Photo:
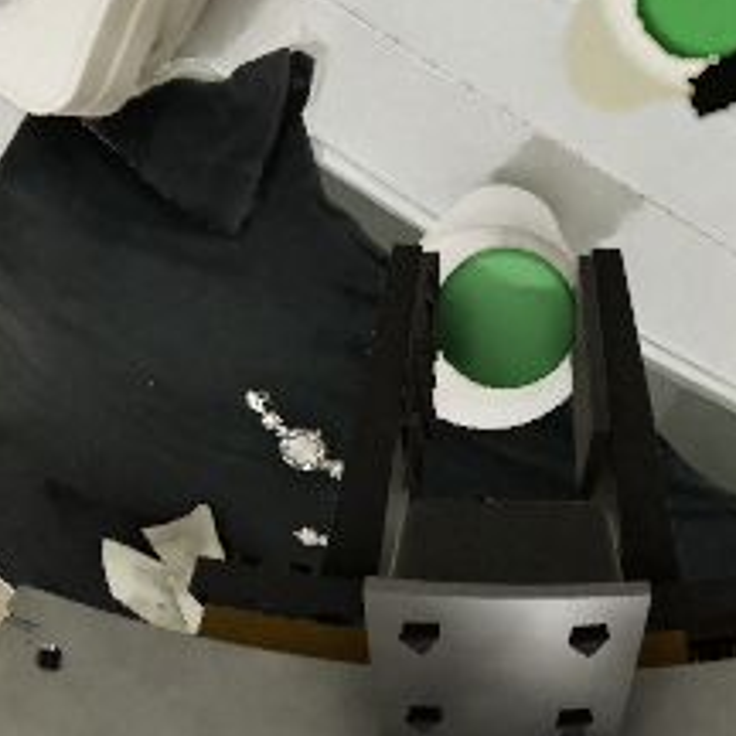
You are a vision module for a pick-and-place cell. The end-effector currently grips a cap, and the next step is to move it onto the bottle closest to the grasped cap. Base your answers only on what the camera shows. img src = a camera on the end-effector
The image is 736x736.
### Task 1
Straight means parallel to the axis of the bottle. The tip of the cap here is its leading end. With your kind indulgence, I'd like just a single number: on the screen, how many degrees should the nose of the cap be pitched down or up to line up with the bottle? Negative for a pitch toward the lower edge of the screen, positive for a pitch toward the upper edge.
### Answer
+6°
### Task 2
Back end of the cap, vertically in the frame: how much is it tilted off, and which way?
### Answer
6°, up
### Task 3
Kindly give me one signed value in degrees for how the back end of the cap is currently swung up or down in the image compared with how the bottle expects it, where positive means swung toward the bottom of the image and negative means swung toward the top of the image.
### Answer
-6°
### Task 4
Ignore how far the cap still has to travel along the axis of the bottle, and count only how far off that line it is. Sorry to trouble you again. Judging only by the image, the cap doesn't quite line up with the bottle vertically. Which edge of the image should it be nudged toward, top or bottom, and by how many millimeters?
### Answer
Bottom, 16.2 mm
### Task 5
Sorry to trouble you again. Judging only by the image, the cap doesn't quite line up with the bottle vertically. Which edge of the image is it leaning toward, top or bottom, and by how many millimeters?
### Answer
Top, 16.2 mm
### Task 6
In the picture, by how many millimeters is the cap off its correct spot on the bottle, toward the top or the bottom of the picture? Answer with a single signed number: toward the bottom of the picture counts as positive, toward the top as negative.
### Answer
-16.2 mm
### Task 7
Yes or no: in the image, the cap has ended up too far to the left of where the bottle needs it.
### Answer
No
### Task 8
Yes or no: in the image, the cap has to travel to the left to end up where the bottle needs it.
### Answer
Yes
